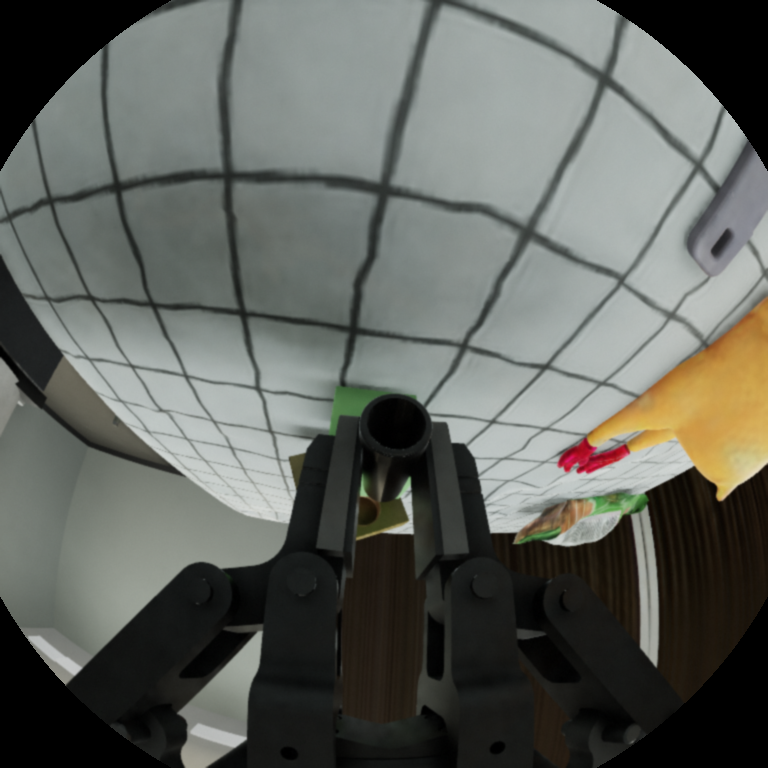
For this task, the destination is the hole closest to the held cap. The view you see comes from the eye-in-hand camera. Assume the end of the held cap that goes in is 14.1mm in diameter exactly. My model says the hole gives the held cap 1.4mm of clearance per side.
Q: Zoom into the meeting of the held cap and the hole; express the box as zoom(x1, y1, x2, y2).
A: zoom(300, 400, 490, 590)
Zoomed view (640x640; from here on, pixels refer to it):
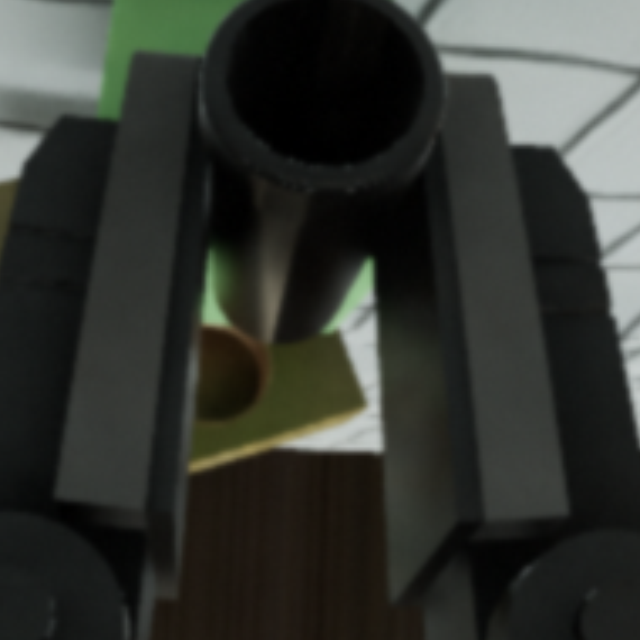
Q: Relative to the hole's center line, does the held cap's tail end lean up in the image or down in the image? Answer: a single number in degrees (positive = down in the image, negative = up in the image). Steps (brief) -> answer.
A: Leading end at [278, 282]
30 mm back along its center line: [305, 162]
If it were straight, that would be at [332, 176]
The difference has a component of 13.5 px up in the image
At about 12.17 px/mm, that's 13.5 / 12.17 = 1.1 mm
Its tail end leans asin(1.1 / 30) = 2° that way, so its leading end points down in the image
Answer: -2
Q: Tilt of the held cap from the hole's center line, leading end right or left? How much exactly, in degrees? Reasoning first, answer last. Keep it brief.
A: Leading end at [278, 282]
30 mm back along its center line: [305, 162]
If it were straight, that would be at [332, 176]
The difference has a component of 25.8 px left
At about 13.06 px/mm, that's 25.8 / 13.06 = 2.0 mm
Its tail end leans asin(2.0 / 30) = 4° that way, so its leading end points right
Answer: Right, 4°
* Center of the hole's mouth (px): [211, 365]
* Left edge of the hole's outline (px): [153, 362]
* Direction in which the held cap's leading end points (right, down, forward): [-0.07, 0.60, 0.80]
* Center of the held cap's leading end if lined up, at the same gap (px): [246, 275]
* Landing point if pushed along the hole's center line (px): [233, 370]
